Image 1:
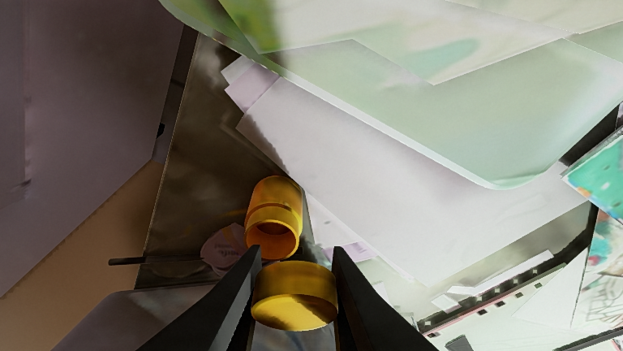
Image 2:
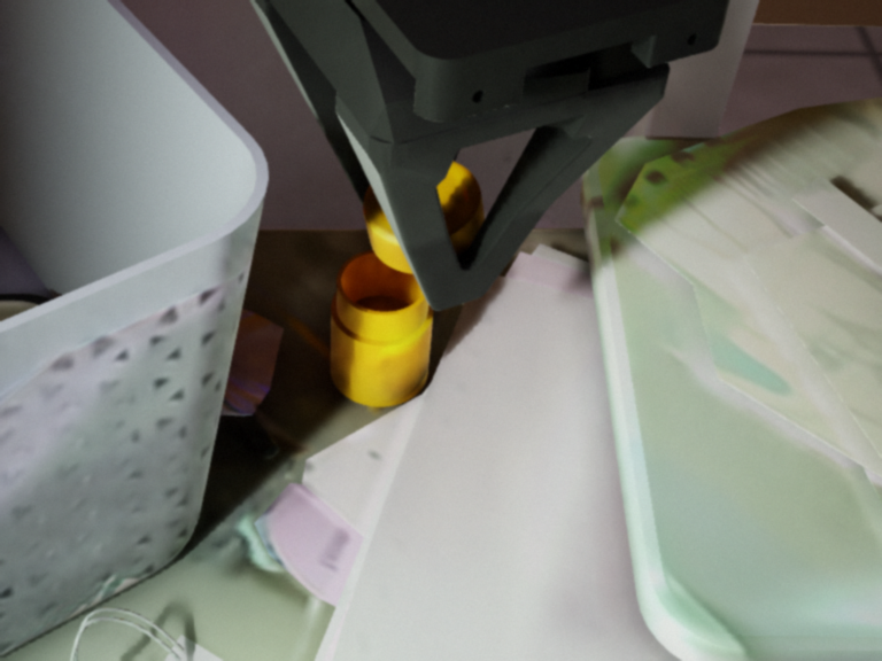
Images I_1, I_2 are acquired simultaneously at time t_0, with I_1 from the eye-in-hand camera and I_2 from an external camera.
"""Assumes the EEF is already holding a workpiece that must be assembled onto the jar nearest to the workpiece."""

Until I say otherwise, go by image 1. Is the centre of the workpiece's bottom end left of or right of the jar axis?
Right
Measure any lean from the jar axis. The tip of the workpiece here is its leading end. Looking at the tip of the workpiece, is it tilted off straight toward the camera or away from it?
Toward
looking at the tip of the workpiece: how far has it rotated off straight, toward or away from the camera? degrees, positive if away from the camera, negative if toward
-12°
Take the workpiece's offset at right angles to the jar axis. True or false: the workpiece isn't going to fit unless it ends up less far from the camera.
False
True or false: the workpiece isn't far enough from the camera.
True
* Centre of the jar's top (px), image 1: (271,241)
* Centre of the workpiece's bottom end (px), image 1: (295,282)
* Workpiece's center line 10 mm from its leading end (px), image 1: (294,311)
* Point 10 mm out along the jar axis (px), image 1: (268,258)
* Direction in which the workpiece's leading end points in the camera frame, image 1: [-0.01, -0.66, 0.75]
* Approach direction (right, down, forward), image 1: [-0.02, -0.49, 0.87]
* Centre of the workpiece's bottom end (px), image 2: (427,229)
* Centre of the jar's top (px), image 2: (383,281)
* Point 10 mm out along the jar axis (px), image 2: (384,253)
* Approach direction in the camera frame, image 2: [-0.06, 0.68, 0.73]
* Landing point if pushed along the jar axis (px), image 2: (421,304)
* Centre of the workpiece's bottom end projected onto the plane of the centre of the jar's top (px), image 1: (297,232)
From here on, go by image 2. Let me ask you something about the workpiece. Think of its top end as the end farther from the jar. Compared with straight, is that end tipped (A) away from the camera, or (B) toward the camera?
B
